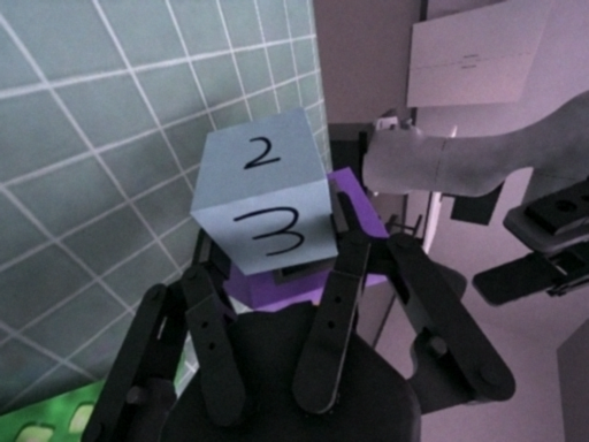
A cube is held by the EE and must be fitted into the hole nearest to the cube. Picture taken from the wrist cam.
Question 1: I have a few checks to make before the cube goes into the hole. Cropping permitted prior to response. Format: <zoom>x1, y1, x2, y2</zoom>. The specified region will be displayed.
<zoom>210, 120, 450, 360</zoom>
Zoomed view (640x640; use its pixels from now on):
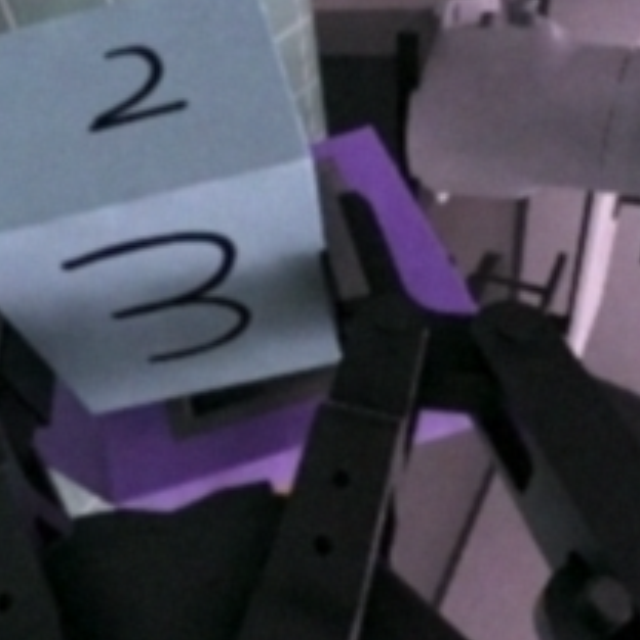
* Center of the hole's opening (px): (262, 282)
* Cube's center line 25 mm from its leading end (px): (177, 225)
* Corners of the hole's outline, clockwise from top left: (142, 229), (323, 170), (409, 347), (186, 419)
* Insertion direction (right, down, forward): [0.18, 0.53, 0.83]
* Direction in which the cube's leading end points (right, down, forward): [0.21, 0.60, 0.77]
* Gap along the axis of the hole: 22 mm
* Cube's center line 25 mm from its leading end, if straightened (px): (180, 232)
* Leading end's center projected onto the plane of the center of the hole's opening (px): (215, 316)
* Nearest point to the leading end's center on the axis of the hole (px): (252, 245)

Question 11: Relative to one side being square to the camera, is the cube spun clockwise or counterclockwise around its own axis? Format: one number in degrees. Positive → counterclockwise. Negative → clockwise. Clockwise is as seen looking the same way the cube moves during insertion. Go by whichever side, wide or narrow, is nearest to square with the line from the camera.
-12.1

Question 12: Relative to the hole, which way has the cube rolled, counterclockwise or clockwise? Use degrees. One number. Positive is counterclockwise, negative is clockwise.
-6.7

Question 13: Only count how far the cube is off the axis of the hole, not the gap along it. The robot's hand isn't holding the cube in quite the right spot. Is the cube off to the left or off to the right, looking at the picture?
It's off to the left.

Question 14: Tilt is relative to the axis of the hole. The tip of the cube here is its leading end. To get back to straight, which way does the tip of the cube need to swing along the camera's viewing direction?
Away from the camera

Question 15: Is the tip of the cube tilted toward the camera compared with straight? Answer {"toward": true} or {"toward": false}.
{"toward": true}

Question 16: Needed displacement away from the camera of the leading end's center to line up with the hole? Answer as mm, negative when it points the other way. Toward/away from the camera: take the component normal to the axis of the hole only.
6
